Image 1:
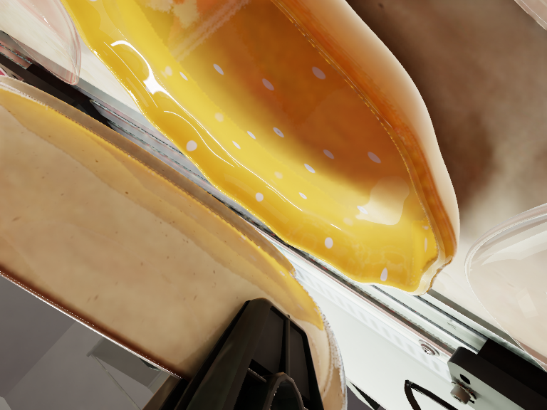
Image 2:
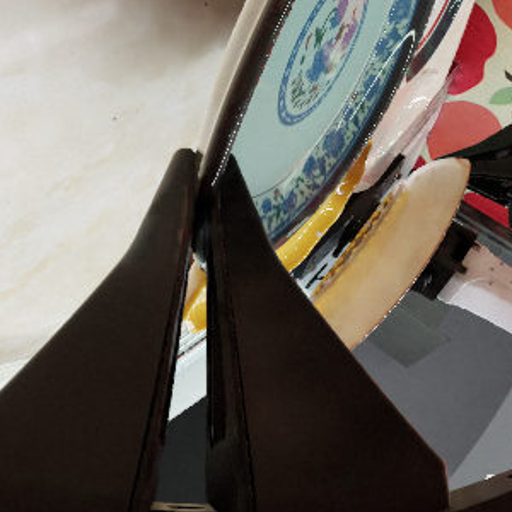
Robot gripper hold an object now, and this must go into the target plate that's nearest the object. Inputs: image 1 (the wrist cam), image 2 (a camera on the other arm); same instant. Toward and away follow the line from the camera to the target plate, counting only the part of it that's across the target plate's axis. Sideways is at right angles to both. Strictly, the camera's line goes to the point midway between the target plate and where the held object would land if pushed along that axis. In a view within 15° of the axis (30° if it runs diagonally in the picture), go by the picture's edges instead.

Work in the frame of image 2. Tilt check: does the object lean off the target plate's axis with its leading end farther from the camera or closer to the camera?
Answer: closer

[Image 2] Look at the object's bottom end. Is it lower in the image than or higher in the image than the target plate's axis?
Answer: higher

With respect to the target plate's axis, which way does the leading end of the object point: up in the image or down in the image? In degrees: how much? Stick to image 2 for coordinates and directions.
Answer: down, 2°

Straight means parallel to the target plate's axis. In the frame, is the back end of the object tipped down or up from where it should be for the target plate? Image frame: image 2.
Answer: up

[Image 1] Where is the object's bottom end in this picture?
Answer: (151, 186)

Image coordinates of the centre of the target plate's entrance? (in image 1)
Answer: (225, 123)

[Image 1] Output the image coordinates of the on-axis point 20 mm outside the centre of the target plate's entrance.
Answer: (189, 160)

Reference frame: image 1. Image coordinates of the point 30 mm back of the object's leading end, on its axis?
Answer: (95, 268)

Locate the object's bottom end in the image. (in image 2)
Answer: (355, 242)

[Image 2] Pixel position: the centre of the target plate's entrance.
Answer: (289, 240)

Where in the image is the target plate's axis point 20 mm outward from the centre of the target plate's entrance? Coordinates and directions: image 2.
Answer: (309, 257)

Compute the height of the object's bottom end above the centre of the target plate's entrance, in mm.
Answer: 41 mm

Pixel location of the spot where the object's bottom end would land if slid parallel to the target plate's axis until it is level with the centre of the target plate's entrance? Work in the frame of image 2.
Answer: (312, 210)

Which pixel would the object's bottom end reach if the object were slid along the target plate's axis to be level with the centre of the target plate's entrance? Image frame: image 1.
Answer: (236, 98)
